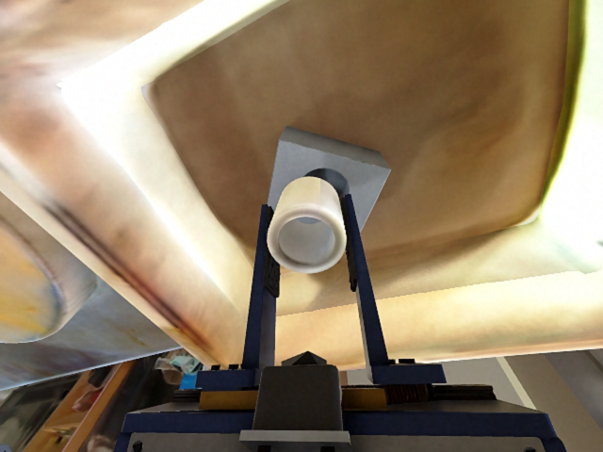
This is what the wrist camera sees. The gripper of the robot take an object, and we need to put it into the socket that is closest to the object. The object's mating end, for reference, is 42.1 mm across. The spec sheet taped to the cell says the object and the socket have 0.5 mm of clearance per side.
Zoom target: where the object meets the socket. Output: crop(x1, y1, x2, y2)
crop(260, 120, 430, 290)
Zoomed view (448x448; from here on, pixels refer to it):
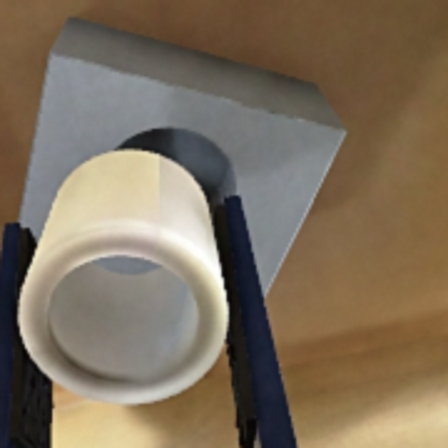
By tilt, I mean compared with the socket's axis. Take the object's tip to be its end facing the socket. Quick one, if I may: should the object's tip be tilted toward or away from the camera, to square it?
Toward
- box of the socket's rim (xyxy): [98, 127, 236, 251]
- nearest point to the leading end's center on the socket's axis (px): [167, 246]
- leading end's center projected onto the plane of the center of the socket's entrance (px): [134, 174]
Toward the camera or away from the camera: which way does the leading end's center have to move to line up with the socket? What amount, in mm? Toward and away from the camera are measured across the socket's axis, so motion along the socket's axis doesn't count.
away, 6 mm
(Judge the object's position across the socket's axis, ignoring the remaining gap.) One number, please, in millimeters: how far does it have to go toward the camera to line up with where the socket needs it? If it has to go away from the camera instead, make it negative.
-6 mm
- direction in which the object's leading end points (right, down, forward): [0.06, -0.50, 0.87]
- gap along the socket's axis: 32 mm
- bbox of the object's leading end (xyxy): [52, 149, 209, 291]
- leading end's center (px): [130, 224]
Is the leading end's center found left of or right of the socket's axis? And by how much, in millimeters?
left, 10 mm
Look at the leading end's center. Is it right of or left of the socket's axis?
left
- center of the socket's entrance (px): [166, 193]
